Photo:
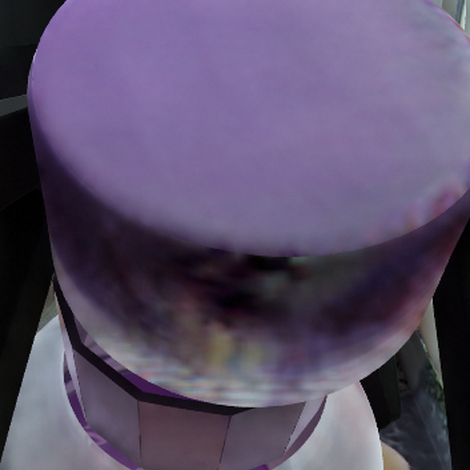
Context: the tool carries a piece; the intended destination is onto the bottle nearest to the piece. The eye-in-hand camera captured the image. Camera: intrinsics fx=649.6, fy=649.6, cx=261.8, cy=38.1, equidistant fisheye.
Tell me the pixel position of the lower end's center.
(247, 224)
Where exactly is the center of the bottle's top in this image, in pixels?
(208, 278)
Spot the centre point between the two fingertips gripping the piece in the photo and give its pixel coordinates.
(252, 147)
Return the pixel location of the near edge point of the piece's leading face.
(226, 407)
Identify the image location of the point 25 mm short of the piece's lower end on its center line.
(268, 74)
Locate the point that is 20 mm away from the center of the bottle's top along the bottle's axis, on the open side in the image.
(220, 175)
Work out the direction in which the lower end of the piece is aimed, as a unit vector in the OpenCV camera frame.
[-0.09, 0.79, 0.61]
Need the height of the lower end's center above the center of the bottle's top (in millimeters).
12 mm
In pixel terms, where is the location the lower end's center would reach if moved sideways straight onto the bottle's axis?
(215, 219)
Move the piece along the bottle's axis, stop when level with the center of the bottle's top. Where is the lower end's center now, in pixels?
(238, 282)
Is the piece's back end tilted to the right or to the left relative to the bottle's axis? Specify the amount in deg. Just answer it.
left, 1°
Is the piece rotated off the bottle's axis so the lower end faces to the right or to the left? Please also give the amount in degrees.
right, 1°
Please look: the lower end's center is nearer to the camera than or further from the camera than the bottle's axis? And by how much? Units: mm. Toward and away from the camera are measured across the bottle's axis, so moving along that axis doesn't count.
0 mm
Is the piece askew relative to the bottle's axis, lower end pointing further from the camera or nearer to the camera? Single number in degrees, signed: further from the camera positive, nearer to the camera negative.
+7
